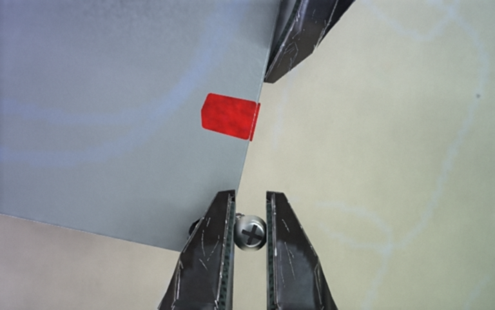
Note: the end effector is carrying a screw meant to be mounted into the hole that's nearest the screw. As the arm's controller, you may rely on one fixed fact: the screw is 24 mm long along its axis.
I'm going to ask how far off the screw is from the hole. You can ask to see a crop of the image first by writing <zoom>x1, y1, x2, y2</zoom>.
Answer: <zoom>140, 110, 320, 290</zoom>
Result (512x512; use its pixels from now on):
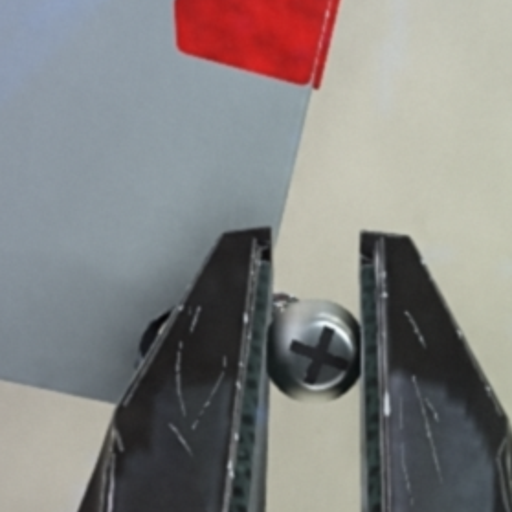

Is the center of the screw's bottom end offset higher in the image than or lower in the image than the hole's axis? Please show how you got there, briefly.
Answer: Leading end at (278, 315), hole at (186, 356)
Gap along the axis ≈ 1.5 mm
Pushed straight in, it lands at (276, 313)
Its miss has a component of 41.6 px toward the top of the picture
Scale that way ≈ 11.83 px/mm
Offset = 41.6 / 11.83 = 3.5 mm
Answer: Higher

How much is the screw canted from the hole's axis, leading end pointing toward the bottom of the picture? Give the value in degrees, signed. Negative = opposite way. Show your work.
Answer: Leading end at (278, 315)
20 mm back along its center line: (311, 347)
If it were straight, that would be at (309, 349)
The difference has a component of 1.4 px toward the top of the picture
At about 14.08 px/mm, that's 1.4 / 14.08 = 0.1 mm
Its rear end leans asin(0.1 / 20) = 0° that way
Answer: 0

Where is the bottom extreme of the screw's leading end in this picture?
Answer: (278, 341)

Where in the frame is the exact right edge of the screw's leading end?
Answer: (303, 315)

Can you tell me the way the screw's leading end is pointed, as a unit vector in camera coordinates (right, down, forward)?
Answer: [-0.13, 0.01, 0.99]

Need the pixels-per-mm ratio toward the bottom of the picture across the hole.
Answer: 11.9

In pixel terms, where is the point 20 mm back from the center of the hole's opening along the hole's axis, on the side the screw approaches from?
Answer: (200, 397)
